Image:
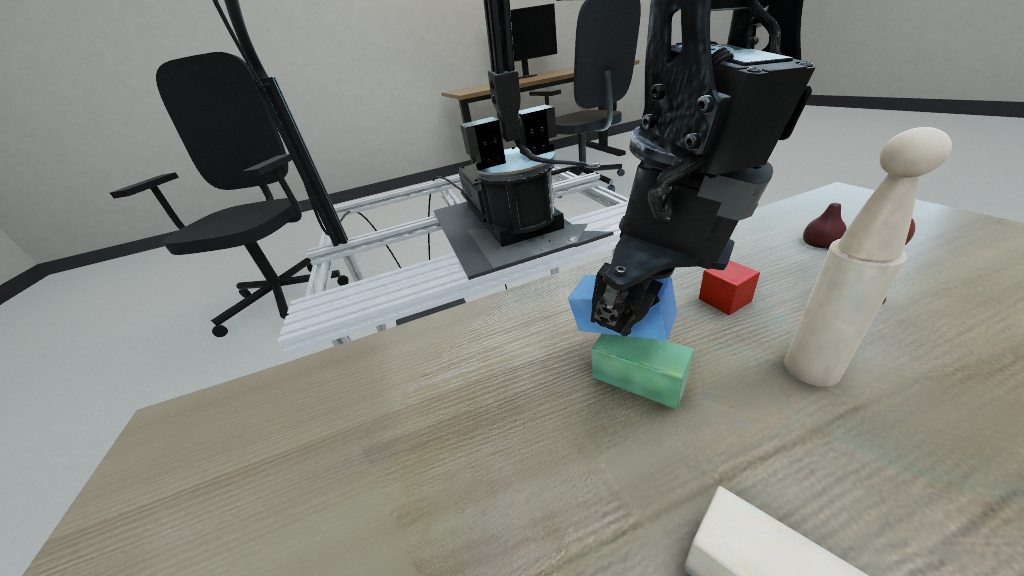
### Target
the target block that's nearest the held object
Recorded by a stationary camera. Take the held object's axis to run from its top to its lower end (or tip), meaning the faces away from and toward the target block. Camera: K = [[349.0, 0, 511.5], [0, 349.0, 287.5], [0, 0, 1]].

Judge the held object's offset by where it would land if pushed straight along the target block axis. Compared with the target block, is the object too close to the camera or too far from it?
Too far
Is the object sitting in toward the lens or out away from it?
out
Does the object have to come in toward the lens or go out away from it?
in
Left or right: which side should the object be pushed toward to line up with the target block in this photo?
right
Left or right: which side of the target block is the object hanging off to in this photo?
left
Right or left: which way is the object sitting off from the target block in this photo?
left
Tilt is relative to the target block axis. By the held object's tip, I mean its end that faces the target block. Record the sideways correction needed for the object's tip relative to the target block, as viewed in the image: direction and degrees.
Left, 13°
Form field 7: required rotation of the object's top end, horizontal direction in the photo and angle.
Right, 13°
